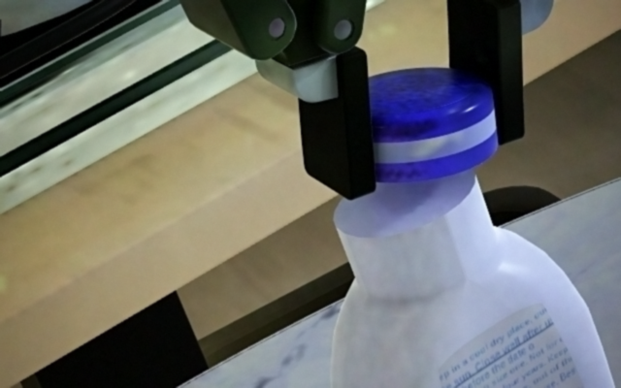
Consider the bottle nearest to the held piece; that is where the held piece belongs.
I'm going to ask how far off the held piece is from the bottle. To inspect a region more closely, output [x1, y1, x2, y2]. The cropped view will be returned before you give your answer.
[241, 0, 621, 380]
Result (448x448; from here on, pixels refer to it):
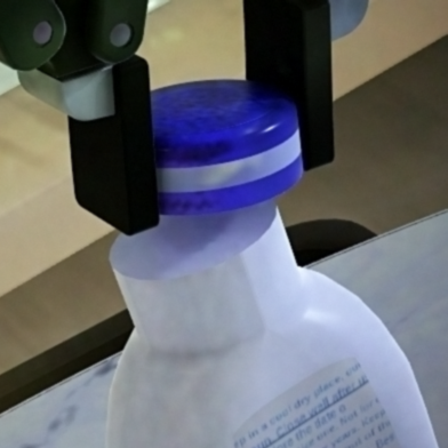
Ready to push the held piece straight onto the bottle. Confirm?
No. Swing the held piece's tail end 12.1° to the left and 4.7° toward the viewer, pivoting on its bottom. Shift the held piece 0.006 m to the left and 0.003 m toward the viewer. Then push it straight on.
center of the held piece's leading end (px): [206, 180]
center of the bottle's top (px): [191, 231]
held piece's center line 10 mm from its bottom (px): [201, 135]
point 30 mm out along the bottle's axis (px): [146, 105]
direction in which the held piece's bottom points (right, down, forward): [0.13, 0.93, 0.36]
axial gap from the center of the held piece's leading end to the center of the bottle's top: 0.008 m
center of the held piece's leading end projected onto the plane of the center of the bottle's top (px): [218, 214]
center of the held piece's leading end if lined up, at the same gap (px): [179, 197]
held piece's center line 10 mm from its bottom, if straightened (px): [191, 139]
